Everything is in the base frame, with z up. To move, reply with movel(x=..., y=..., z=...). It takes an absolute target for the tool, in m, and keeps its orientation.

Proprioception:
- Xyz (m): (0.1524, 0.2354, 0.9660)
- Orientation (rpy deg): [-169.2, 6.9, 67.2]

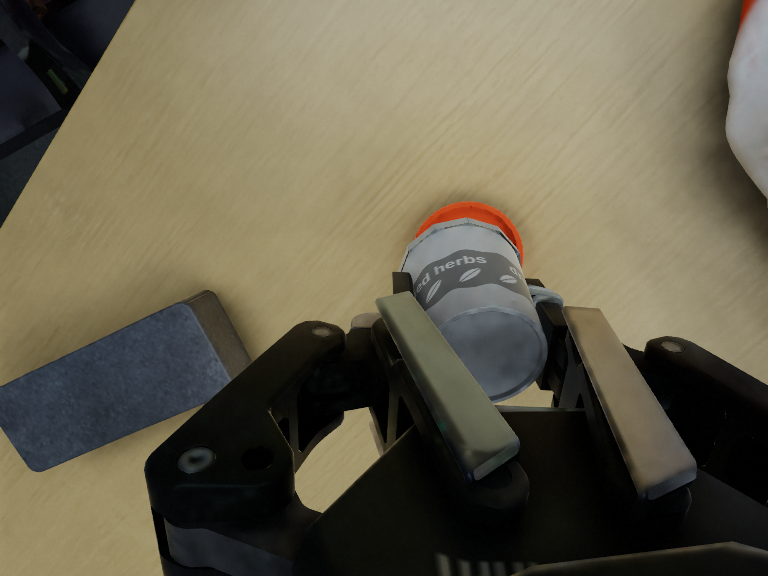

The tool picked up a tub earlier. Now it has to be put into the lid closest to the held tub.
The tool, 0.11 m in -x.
movel(x=0.0424, y=0.2354, z=0.9660)
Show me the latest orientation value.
[-169.2, 6.9, 67.2]
